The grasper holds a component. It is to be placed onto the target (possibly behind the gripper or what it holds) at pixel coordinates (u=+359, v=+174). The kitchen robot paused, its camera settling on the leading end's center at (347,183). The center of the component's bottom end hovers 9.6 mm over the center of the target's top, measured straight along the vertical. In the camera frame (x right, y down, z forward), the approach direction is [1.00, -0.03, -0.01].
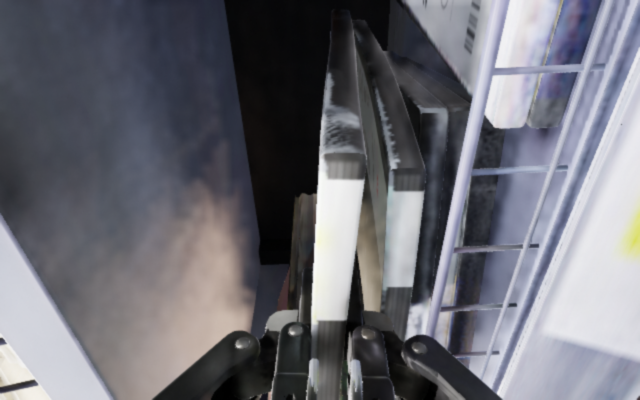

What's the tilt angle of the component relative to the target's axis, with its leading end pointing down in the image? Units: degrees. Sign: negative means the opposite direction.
5
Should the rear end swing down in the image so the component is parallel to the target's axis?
yes
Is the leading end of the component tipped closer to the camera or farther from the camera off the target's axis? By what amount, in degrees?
closer, 1°
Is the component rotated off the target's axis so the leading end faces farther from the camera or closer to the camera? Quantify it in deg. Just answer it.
closer, 1°
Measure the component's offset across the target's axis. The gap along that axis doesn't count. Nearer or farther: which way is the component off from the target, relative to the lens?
Nearer
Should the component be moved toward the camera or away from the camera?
away from the camera
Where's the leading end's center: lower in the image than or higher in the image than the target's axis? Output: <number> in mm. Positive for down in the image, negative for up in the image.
4.9
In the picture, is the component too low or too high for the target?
It's too low in the picture.
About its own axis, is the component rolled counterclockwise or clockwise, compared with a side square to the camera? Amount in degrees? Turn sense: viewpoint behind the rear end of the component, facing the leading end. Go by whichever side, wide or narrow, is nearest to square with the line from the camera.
clockwise, 32°
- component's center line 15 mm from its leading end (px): (320,182)
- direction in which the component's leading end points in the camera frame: [1.00, 0.05, -0.02]
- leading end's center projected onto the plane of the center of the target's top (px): (364,182)
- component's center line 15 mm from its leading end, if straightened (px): (320,184)
